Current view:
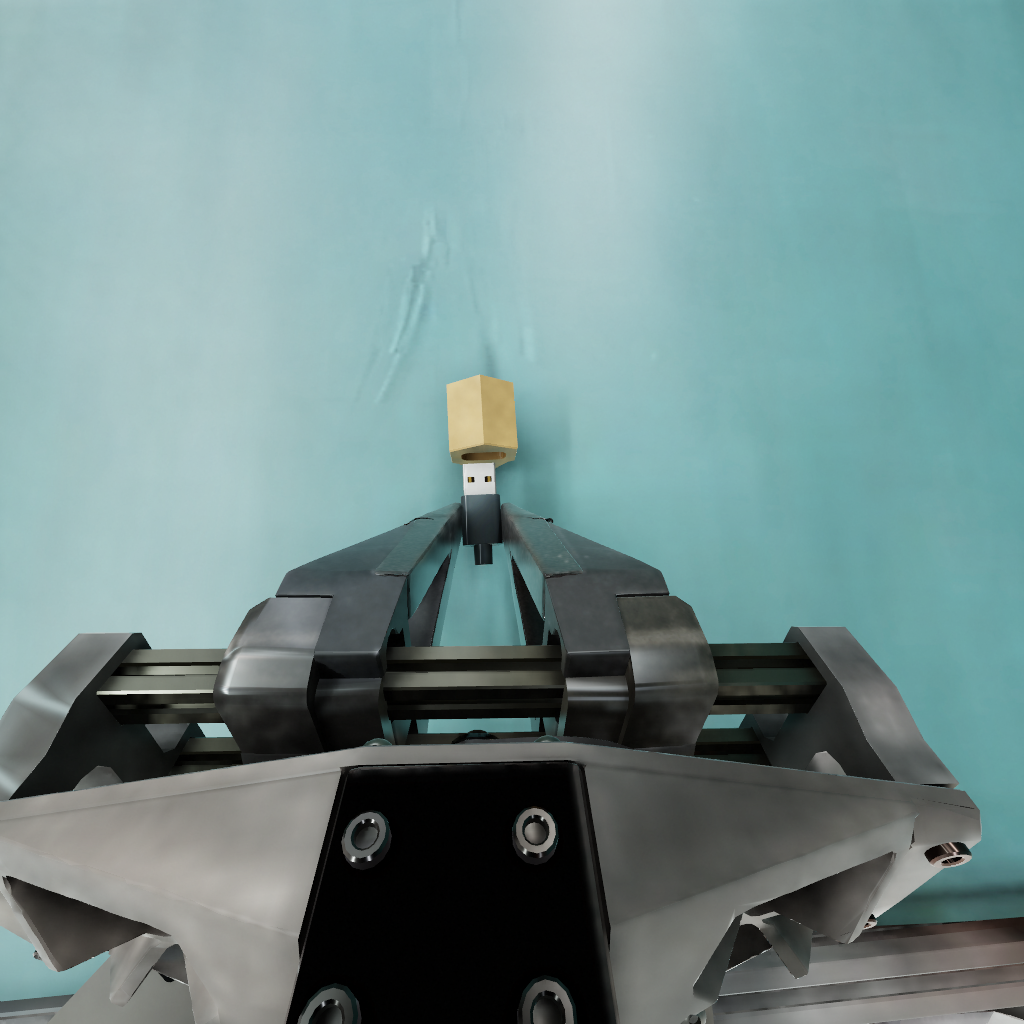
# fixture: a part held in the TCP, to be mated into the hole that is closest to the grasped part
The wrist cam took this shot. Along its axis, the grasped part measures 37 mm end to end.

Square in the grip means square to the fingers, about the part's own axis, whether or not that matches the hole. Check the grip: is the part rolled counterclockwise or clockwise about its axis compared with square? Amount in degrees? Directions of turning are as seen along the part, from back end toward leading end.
Clockwise, 1°

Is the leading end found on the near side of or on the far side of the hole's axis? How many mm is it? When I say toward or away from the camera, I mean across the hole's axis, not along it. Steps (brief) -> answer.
Leading end at [478, 465], hole at [483, 456]
Gap along the axis ≈ 5.0 mm
Pushed straight in, it lands at [478, 452]
Its miss has a component of 4.4 px to the near side
Scale that way ≈ 0.8 px/mm
Offset = 4.4 / 0.8 = 5.5 mm
Final answer: Near side, 5.5 mm

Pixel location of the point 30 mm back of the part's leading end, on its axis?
[482, 545]

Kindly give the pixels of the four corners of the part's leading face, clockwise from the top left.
[462, 464], [495, 462], [494, 466], [462, 467]

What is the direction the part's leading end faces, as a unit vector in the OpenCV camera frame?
[-0.06, -0.98, 0.19]

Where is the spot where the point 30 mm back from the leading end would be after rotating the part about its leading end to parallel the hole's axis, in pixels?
[483, 545]
